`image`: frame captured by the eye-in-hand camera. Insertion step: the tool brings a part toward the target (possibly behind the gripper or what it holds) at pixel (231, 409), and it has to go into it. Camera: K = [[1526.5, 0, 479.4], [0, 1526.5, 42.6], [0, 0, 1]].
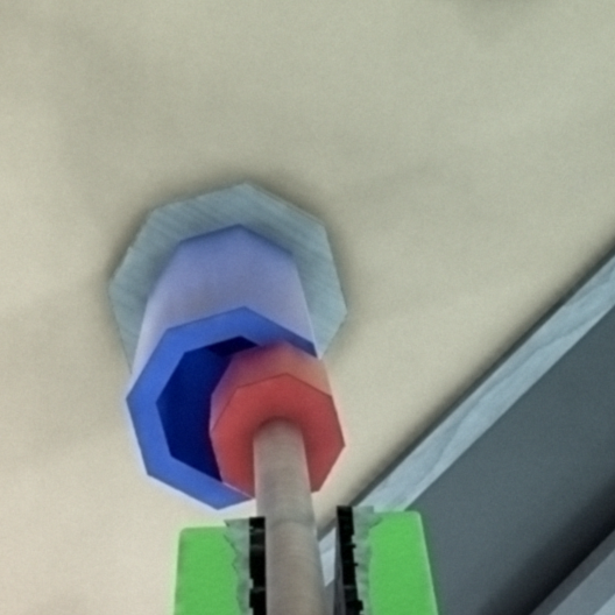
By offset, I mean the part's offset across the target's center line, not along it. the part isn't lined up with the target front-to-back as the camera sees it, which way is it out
forward, toward the camera

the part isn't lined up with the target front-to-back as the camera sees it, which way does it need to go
back, away from the camera

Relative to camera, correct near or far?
Far

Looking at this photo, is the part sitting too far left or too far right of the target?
It's sitting too far right.
